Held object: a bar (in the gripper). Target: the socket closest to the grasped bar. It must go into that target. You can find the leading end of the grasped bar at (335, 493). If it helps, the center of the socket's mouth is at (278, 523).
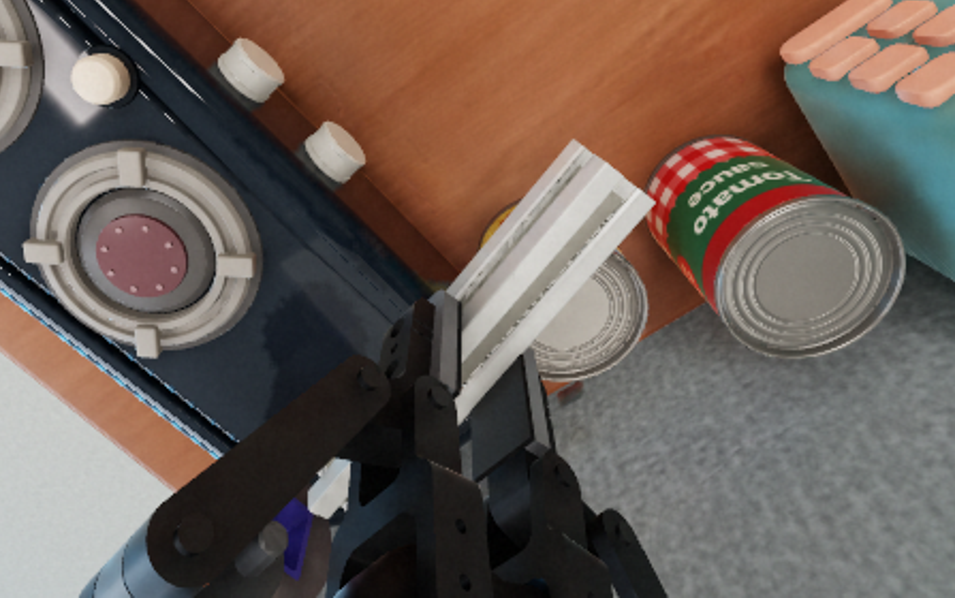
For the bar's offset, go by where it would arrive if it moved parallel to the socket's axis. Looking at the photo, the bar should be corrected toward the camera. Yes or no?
No
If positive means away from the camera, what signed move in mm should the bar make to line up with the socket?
+8.4 mm
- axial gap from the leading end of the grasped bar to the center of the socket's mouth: 32.1 mm
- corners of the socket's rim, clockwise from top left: (263, 478), (308, 514), (295, 572), (244, 534)
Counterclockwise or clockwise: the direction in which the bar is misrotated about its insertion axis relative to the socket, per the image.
counterclockwise
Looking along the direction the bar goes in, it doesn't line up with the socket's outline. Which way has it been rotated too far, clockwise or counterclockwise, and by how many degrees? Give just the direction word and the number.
counterclockwise 11
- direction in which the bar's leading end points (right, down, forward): [-0.61, 0.77, 0.17]
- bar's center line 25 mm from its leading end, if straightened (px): (392, 451)
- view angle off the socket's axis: 49°
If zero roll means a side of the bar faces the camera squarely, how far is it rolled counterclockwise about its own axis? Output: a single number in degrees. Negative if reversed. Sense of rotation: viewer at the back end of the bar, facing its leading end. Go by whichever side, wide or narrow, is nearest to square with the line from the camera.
35
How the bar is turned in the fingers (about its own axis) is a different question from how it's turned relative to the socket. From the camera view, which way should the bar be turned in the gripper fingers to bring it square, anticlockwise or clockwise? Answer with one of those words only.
clockwise
